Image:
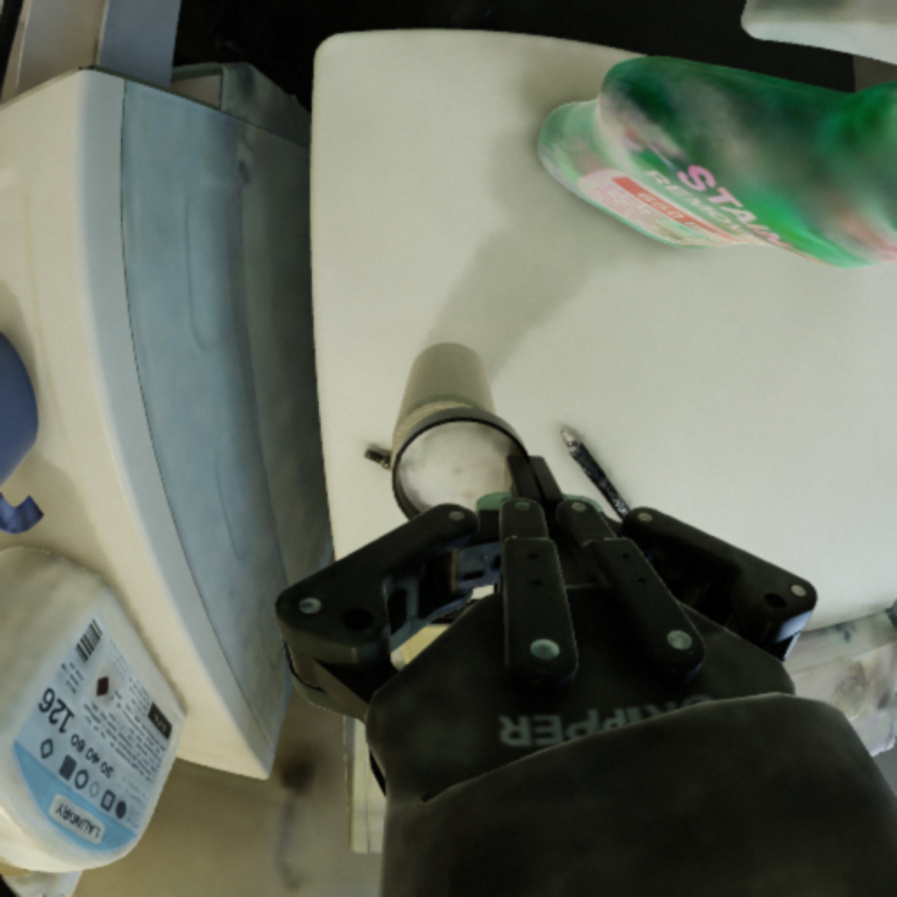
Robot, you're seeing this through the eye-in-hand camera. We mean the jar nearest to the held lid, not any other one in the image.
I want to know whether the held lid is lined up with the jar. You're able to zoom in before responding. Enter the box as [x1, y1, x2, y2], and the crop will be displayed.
[340, 320, 580, 560]
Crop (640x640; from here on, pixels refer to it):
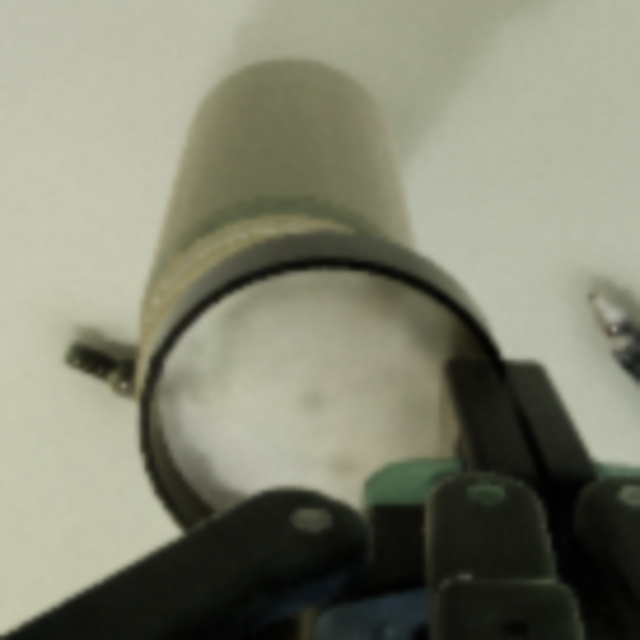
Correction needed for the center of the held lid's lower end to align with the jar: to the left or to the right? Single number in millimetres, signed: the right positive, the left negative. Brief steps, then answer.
Leading end at (326, 395), jar at (284, 397)
Gap along the axis ≈ 2.8 mm
Pushed straight on, it lands at (326, 386)
Its miss has a component of 42.2 px to the right
Scale that way ≈ 6.83 px/mm
Offset = 42.2 / 6.83 = 6.2 mm
Answer: -6.2
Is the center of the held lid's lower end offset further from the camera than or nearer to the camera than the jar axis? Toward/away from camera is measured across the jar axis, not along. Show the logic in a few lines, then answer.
Leading end at (326, 395), jar at (284, 397)
Gap along the axis ≈ 2.8 mm
Pushed straight on, it lands at (326, 386)
Its miss has a component of 10.3 px nearer to the camera
Scale that way ≈ 5.9 px/mm
Offset = 10.3 / 5.9 = 1.7 mm
Answer: Nearer
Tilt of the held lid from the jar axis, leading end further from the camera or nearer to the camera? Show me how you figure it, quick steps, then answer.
If it were straight, the held lid would be seen about 31° from end-on
It's seen about 25° from end-on
Its tail end leans 31 - 25 = 6° nearer to the camera, so its leading end points further from the camera
Answer: Further
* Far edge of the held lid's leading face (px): (328, 548)
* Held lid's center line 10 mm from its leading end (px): (328, 426)
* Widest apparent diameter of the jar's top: 297 px
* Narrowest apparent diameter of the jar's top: 253 px
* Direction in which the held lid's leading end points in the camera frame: [0.00, -0.38, 0.93]
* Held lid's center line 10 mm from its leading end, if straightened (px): (328, 432)
